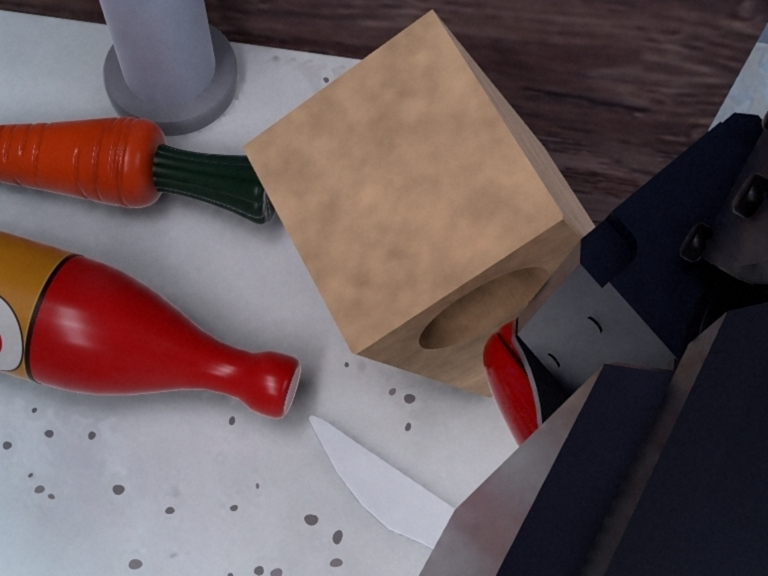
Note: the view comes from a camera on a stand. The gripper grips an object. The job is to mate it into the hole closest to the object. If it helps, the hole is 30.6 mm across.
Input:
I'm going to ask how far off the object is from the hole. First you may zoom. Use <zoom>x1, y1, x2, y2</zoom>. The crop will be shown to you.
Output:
<zoom>370, 180, 590, 400</zoom>
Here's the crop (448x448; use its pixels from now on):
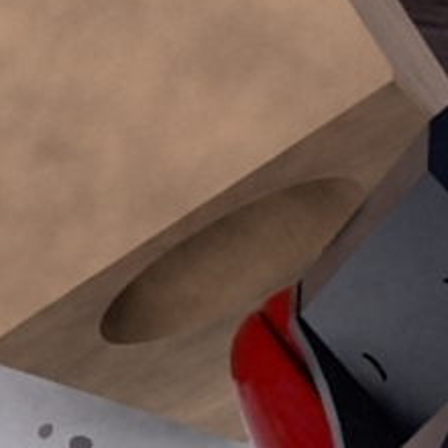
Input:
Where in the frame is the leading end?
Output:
(261, 306)
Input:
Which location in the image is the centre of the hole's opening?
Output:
(231, 263)
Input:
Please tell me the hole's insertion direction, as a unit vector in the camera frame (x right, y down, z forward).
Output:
[-0.46, -0.82, 0.34]
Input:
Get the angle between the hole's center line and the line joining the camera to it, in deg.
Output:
73
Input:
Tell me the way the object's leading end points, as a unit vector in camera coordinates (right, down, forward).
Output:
[-0.62, -0.73, 0.30]
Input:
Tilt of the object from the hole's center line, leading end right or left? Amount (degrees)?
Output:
11° left
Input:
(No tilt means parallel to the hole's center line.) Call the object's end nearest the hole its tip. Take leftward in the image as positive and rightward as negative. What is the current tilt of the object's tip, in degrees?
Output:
11°
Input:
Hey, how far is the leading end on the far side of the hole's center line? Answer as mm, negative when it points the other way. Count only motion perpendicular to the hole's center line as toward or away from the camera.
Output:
-0.1
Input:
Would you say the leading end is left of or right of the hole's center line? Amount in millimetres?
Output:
0.4 mm right
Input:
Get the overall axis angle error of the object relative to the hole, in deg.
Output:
11
